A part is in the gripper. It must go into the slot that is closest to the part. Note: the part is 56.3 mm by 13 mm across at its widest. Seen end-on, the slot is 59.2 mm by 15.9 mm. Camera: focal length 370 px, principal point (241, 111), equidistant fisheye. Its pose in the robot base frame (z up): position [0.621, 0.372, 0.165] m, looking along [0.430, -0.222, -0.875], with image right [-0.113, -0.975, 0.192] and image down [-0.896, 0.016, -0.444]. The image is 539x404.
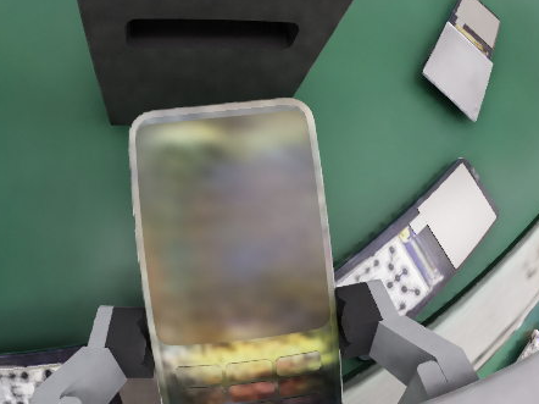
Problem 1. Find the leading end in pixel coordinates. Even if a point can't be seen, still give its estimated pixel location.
(219, 106)
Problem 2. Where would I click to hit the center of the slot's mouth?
(213, 34)
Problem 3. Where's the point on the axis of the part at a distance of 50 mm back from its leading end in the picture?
(236, 270)
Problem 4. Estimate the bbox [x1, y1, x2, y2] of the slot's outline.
[123, 19, 303, 50]
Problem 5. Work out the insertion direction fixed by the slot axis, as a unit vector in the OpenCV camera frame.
[-0.11, -0.90, 0.43]
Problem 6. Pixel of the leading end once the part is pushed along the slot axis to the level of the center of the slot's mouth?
(212, 39)
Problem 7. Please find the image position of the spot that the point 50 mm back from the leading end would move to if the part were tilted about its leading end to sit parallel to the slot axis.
(236, 273)
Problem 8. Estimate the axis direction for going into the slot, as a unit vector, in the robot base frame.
[1.00, 0.00, 0.00]
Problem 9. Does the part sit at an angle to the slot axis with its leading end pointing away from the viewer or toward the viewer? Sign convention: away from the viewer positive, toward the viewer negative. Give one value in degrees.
-12
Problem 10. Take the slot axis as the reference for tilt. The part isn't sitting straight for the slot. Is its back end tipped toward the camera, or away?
Away
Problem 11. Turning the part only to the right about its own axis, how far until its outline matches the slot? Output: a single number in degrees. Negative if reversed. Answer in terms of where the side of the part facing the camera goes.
10
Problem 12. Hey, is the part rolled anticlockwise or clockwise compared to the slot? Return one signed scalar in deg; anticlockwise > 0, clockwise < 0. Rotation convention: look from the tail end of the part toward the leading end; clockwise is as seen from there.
10
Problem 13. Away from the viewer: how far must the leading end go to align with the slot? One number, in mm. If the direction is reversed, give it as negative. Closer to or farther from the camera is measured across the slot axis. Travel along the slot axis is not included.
-3
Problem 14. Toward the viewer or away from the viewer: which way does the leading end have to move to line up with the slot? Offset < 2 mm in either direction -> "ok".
toward
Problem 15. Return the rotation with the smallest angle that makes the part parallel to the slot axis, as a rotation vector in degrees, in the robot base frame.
[0, 12, -2]
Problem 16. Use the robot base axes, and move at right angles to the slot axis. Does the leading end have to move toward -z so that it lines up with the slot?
no
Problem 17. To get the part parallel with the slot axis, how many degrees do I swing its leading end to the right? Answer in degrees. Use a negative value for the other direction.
0
